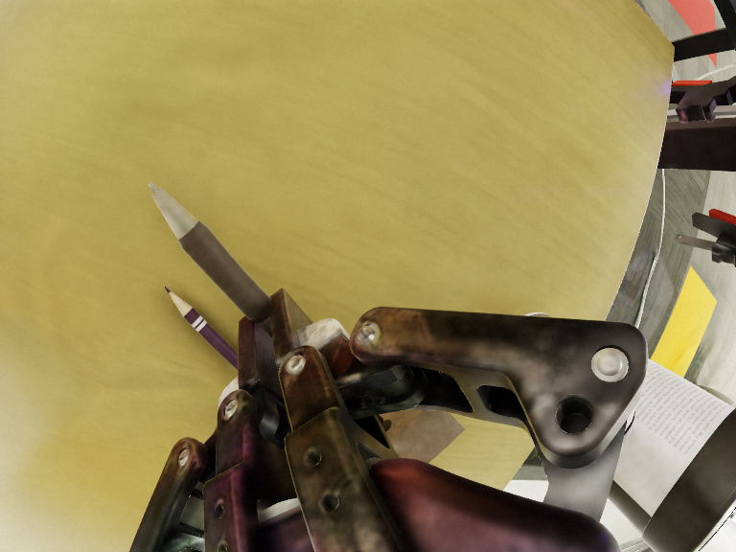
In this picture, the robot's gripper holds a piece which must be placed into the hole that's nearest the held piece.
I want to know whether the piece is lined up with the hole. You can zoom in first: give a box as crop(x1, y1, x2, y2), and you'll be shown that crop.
crop(320, 390, 420, 490)
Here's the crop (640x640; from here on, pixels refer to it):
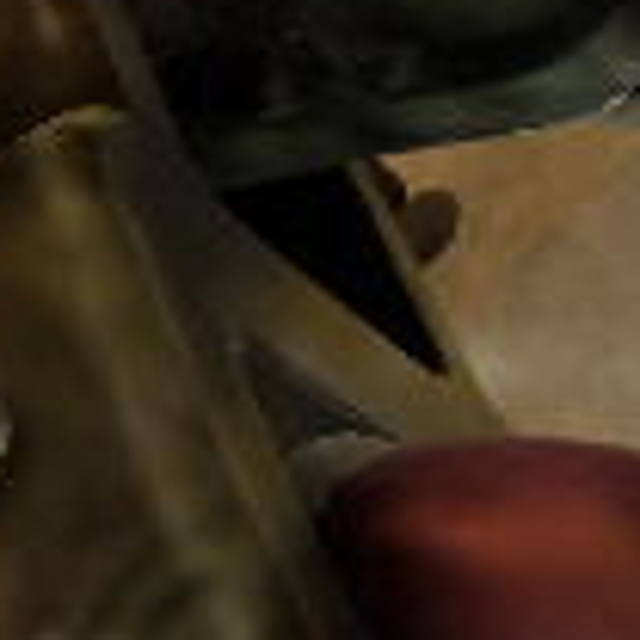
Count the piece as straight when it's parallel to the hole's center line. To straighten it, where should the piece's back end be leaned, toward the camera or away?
It should be leaned away from the camera.
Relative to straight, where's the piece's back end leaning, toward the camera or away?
It's leaning toward the camera.
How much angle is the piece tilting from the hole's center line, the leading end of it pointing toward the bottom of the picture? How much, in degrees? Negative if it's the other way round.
0.0
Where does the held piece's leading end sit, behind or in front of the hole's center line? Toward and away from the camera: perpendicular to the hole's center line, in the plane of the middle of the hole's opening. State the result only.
In front
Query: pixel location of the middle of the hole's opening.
[416, 232]
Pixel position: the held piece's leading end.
[377, 204]
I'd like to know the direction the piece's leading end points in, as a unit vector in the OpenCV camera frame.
[0.48, 0.69, 0.53]
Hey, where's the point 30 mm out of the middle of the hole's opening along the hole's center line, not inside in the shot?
[167, 11]
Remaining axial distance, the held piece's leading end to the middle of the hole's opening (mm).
6.0 mm
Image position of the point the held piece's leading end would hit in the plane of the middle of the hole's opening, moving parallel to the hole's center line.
[423, 244]
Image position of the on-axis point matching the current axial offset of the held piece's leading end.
[370, 192]
